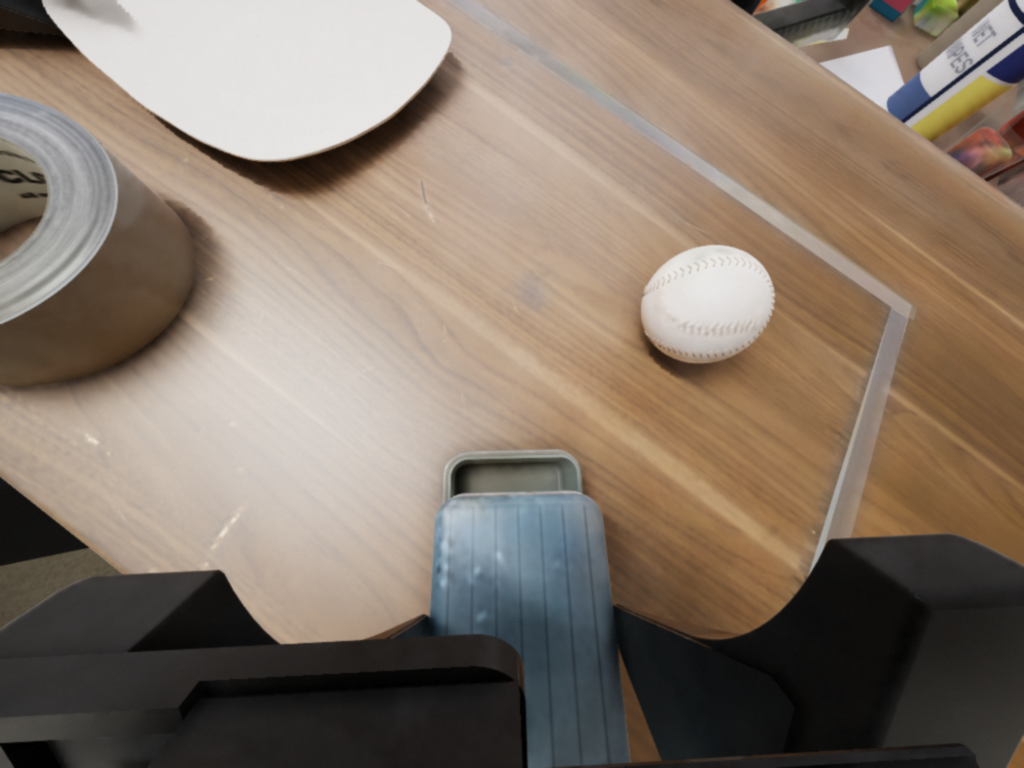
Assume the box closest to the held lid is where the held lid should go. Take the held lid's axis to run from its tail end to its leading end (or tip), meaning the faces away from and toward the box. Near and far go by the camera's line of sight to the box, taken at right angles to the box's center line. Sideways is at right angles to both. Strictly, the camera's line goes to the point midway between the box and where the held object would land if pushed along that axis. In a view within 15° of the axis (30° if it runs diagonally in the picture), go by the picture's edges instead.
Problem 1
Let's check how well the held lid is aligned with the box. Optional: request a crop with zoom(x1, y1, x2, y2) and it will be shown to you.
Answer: zoom(240, 178, 830, 768)
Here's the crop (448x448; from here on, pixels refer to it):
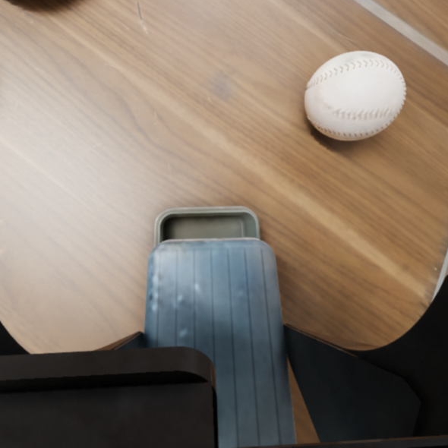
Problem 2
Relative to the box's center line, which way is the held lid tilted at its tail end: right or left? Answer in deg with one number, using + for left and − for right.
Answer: 5
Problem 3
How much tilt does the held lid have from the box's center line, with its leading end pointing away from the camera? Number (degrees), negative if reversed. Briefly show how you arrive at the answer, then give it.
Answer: Leading end at (213, 345)
20 mm back along its center line: (214, 359)
If it were straight, that would be at (221, 364)
The difference has a component of 7.1 px closer to the camera
At about 2.17 px/mm, that's 7.1 / 2.17 = 3.3 mm
Its tail end leans asin(3.3 / 20) = 9° that way, so its leading end points farther from the camera
So: 9
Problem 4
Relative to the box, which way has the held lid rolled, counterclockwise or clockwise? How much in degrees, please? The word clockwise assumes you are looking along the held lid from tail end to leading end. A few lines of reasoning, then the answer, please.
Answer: Across its leading end, its midline runs from (146, 348) to (280, 343)
Matched to the box, that would run from (146, 349) to (280, 342)
So it's rolled about 1° clockwise
So: 1° clockwise
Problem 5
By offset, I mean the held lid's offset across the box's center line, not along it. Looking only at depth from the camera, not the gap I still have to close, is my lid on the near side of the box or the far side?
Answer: It's on the far side.
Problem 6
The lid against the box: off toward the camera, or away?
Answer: away
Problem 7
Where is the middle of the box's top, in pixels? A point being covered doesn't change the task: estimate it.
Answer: (212, 297)
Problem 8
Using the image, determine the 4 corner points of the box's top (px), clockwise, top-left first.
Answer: (157, 211), (257, 209), (272, 392), (154, 411)
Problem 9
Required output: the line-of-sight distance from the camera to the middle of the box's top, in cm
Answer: 19.3 cm
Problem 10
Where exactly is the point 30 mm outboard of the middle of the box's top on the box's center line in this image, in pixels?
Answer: (222, 312)
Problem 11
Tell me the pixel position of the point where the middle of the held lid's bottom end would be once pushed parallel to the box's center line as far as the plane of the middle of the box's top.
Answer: (208, 333)
